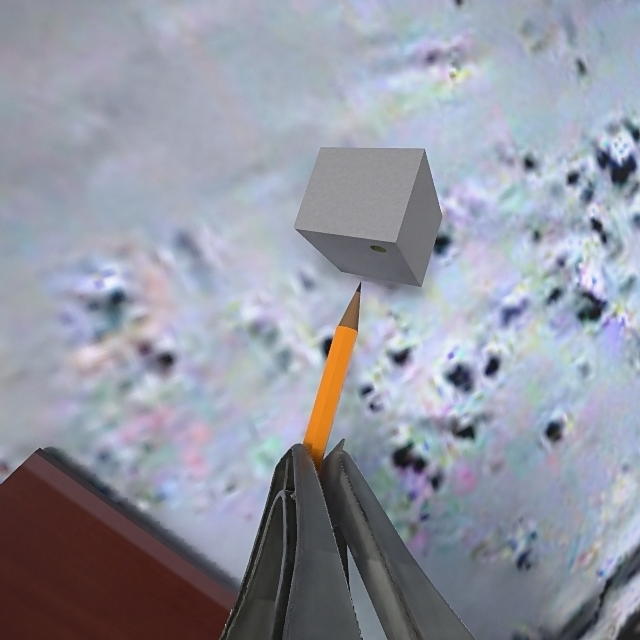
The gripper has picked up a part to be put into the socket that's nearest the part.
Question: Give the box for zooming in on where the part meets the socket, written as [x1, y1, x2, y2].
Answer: [270, 170, 460, 360]
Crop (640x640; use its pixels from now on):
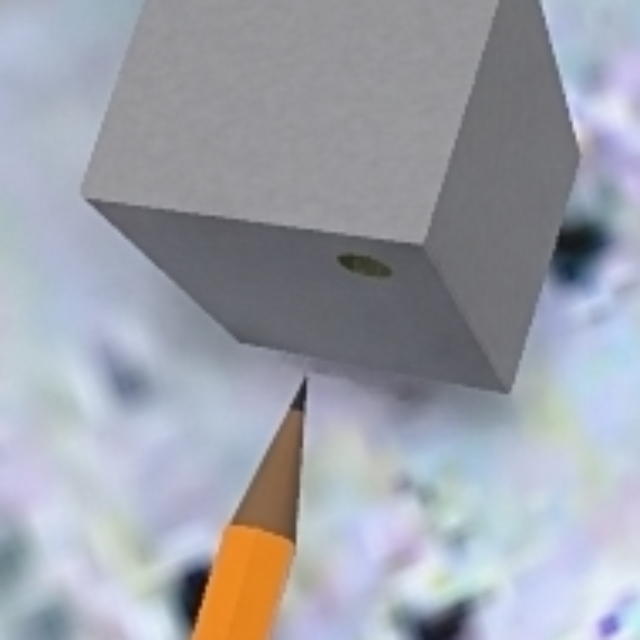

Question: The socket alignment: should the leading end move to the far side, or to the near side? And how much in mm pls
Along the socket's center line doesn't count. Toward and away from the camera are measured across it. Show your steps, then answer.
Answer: Leading end at [306, 375], socket at [364, 266]
Gap along the axis ≈ 14.0 mm
Pushed straight in, it lands at [347, 244]
Its miss has a component of 15.6 px to the near side
Scale that way ≈ 3.27 px/mm
Offset = 15.6 / 3.27 = 4.8 mm
So: far side, 4.8 mm

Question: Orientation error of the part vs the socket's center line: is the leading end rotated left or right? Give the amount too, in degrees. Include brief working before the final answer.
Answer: Leading end at [306, 375]
20 mm back along its center line: [252, 566]
If it were straight, that would be at [246, 567]
The difference has a component of 6.3 px right
At about 10.35 px/mm, that's 6.3 / 10.35 = 0.6 mm
Its back end leans asin(0.6 / 20) = 2° that way, so its leading end points left
So: left, 2°

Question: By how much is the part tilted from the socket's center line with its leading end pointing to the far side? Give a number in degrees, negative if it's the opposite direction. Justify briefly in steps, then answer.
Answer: If it were straight, the part would be seen about 77° from end-on
It's seen about 72° from end-on
Its back end leans 77 - 72 = 5° to the near side, so its leading end points to the far side
So: 5

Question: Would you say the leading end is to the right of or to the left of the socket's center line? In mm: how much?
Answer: left, 2.3 mm
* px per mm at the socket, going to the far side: 3.2
